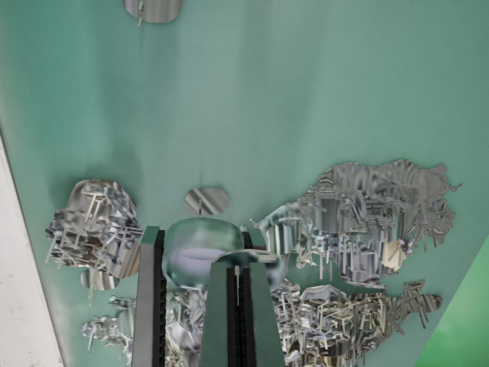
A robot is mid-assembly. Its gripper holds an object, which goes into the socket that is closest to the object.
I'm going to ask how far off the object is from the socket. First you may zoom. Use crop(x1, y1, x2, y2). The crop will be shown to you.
crop(100, 97, 370, 367)
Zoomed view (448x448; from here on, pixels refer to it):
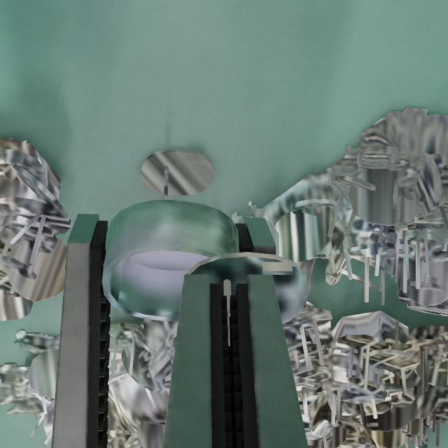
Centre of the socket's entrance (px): x=171, y=285
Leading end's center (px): x=245, y=289
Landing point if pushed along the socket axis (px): x=244, y=275

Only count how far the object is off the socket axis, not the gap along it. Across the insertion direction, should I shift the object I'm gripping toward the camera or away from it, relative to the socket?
I should shift it away from the camera.

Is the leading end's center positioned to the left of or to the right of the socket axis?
Right

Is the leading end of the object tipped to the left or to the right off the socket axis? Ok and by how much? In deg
1° right

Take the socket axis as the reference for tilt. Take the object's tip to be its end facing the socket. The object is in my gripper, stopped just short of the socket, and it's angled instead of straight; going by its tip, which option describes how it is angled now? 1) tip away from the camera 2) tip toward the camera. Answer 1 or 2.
1
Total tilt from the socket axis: 5°
